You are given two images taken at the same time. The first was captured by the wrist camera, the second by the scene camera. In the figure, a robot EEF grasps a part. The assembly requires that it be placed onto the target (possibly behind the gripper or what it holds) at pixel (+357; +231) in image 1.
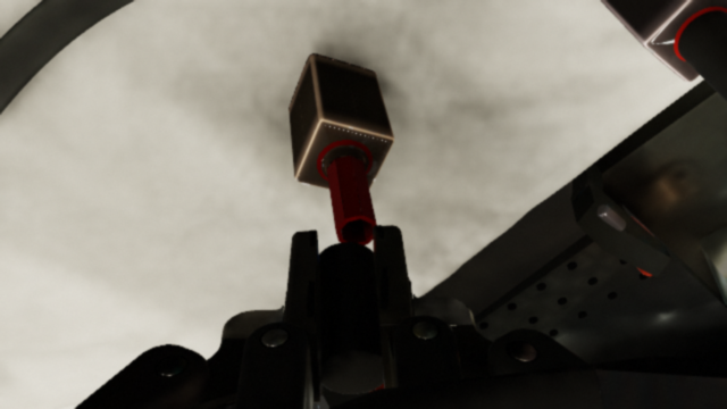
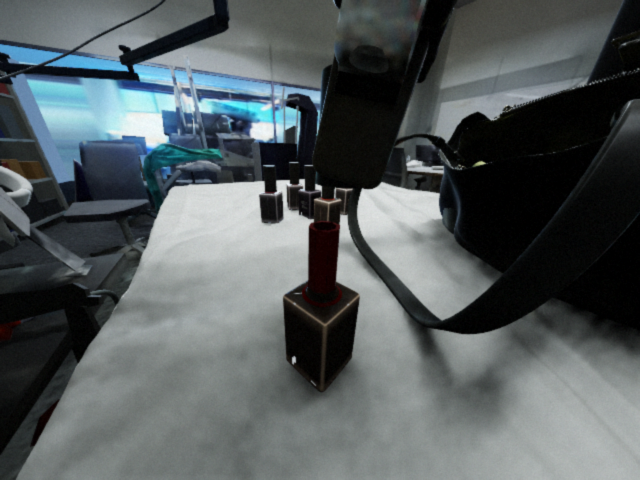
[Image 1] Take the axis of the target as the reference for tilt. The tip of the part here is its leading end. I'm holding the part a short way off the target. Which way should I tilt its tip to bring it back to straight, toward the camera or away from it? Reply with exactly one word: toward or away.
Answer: toward

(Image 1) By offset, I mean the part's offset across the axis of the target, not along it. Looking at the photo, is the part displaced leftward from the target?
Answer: Yes

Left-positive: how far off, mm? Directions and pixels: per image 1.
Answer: 4.5 mm

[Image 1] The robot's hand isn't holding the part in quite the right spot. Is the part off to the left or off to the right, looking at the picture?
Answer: It's off to the left.

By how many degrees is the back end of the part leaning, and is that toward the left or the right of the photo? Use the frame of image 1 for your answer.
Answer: 3°, toward the left.

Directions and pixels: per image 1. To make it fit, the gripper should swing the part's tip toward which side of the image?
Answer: Left

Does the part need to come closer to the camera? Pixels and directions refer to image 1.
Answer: No.

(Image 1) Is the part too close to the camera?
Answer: Yes.
